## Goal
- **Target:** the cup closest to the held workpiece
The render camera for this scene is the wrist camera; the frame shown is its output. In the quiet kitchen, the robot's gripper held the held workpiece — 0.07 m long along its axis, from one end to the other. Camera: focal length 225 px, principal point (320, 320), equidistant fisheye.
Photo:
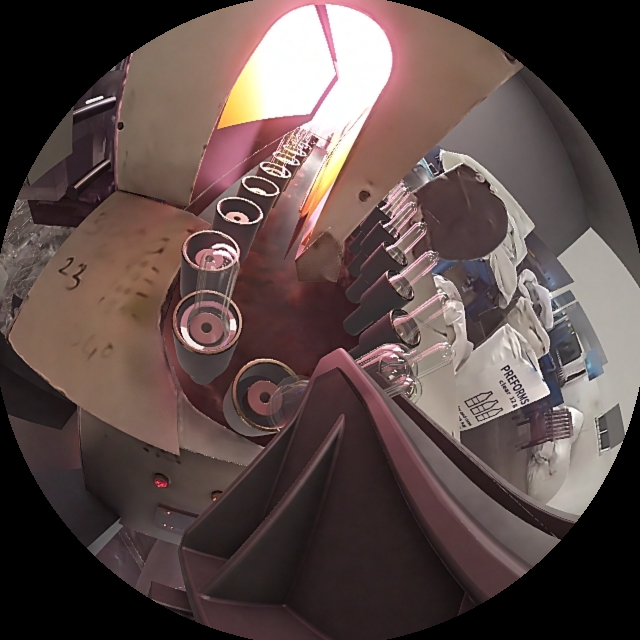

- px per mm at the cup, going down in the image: 2.0

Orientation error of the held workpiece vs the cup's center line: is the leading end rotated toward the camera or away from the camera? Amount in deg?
toward, 9.0°

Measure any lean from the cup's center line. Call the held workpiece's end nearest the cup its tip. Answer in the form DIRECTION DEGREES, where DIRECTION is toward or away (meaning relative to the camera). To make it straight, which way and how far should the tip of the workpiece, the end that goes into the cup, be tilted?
away 9.0
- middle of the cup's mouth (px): (270, 394)

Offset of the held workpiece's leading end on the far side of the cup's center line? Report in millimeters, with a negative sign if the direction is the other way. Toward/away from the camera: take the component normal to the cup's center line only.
+2.2
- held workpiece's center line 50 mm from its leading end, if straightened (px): (351, 388)
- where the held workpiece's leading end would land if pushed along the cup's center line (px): (286, 415)
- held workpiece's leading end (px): (289, 414)
